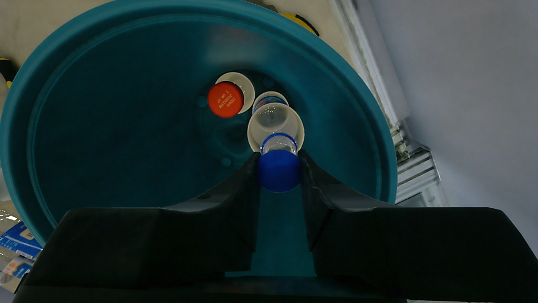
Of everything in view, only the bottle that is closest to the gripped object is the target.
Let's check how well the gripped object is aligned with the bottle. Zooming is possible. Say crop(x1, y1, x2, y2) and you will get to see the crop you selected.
crop(230, 130, 330, 230)
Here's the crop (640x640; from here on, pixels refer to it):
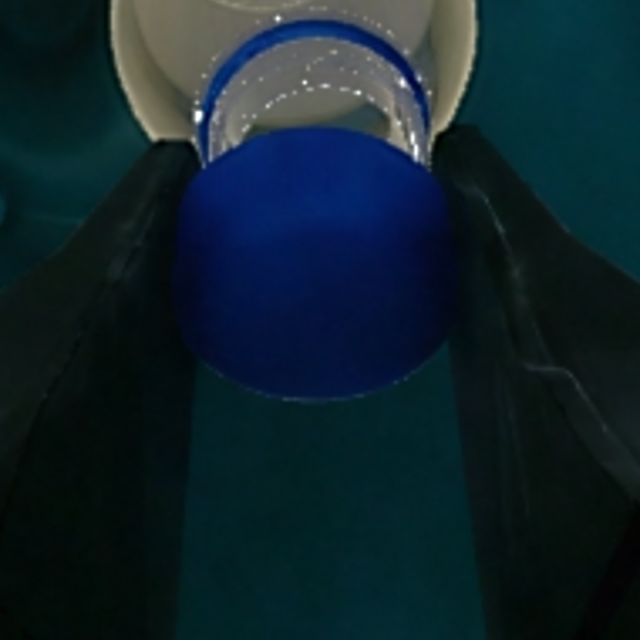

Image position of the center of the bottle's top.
(322, 173)

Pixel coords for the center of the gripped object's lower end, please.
(313, 232)

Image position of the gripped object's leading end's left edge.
(179, 247)

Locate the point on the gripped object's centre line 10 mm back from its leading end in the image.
(315, 298)

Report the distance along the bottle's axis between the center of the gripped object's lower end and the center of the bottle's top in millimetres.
15 mm

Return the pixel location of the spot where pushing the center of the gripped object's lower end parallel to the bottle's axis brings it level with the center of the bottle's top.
(304, 178)

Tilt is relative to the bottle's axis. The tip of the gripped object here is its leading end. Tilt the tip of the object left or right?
Left

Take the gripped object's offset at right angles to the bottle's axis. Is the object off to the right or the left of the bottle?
It's off to the left.

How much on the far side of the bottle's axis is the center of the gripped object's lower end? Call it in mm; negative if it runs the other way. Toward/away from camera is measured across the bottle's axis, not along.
0

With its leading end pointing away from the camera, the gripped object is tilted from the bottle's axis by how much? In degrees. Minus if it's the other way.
-16

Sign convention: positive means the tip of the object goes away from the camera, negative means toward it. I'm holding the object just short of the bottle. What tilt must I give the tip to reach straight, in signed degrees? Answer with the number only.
16

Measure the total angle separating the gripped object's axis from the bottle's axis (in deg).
17°
